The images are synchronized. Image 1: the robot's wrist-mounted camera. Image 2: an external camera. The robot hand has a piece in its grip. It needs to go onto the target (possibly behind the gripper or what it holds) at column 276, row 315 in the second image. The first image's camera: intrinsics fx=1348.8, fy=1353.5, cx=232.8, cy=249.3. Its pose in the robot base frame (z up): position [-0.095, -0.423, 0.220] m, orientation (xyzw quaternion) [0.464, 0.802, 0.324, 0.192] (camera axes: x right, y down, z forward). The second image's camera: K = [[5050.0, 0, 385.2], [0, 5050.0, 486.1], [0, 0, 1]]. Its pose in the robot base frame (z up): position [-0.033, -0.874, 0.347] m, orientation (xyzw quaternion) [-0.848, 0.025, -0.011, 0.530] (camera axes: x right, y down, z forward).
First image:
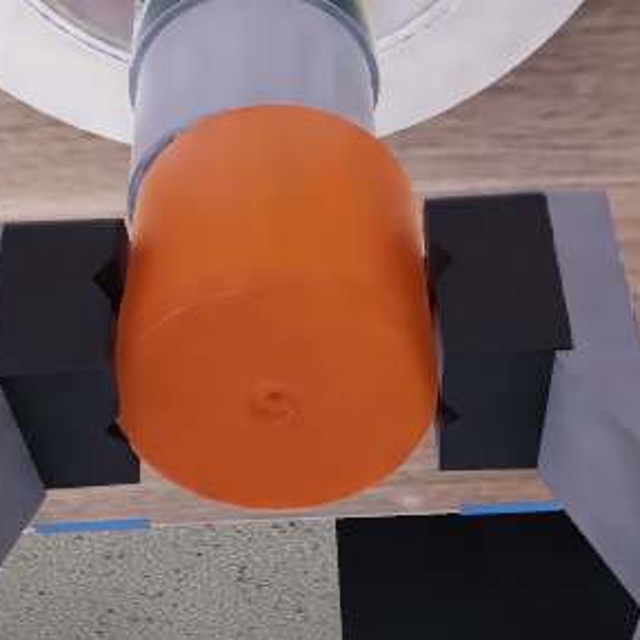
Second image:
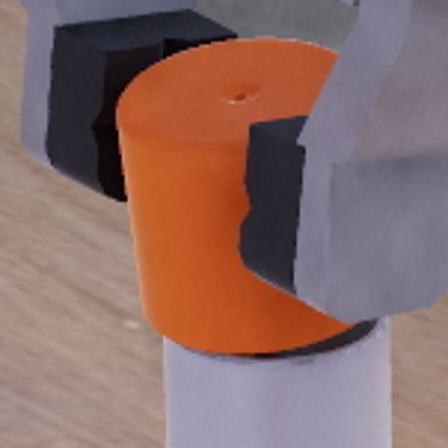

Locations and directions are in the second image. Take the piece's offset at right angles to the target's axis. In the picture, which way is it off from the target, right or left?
left
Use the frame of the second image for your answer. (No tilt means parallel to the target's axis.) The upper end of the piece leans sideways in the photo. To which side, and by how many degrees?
Left, 5°
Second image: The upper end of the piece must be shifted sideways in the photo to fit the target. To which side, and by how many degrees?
Right, 5°
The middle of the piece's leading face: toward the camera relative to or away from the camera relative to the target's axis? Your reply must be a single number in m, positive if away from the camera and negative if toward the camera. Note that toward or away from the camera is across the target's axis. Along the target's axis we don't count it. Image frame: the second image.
0.002
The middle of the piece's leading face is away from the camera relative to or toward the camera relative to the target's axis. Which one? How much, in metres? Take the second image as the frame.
0.002 m away
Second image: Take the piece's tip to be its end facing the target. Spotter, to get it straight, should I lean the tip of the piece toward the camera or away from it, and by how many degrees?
Toward the camera, 5°
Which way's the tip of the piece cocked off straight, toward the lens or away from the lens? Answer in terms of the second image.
Away
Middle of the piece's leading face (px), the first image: [275, 225]
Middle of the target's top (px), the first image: [255, 211]
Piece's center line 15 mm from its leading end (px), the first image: [274, 329]
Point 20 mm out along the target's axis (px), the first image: [256, 372]
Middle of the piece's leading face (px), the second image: [265, 292]
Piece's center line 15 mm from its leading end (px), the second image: [249, 169]
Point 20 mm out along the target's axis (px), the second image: [272, 142]
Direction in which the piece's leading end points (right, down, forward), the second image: [0.10, 0.85, 0.52]
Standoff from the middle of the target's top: 0.002 m
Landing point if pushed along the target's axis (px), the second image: [265, 309]
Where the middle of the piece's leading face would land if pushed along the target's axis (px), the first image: [275, 210]
